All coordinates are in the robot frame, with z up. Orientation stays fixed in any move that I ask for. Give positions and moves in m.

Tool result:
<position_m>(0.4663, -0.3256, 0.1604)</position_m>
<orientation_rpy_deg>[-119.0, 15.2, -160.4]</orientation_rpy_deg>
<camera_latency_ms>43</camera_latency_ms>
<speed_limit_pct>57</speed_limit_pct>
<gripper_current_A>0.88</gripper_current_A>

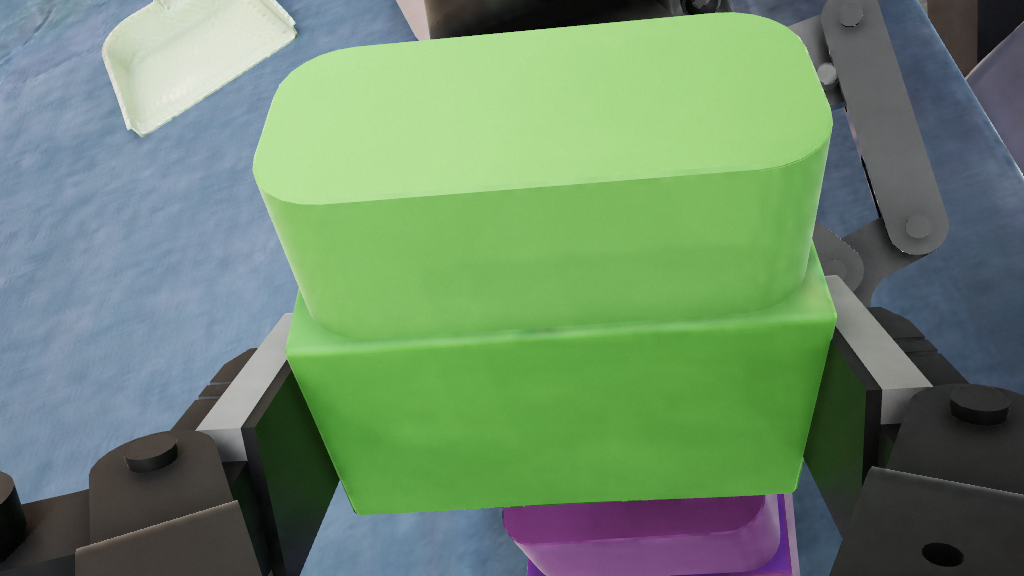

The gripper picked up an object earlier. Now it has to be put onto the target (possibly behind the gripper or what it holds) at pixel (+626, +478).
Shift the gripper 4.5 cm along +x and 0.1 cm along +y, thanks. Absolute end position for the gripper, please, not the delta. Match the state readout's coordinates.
(0.5113, -0.3246, 0.1604)
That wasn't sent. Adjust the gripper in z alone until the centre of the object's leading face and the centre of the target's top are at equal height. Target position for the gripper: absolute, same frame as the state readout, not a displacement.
(0.4663, -0.3256, 0.0932)
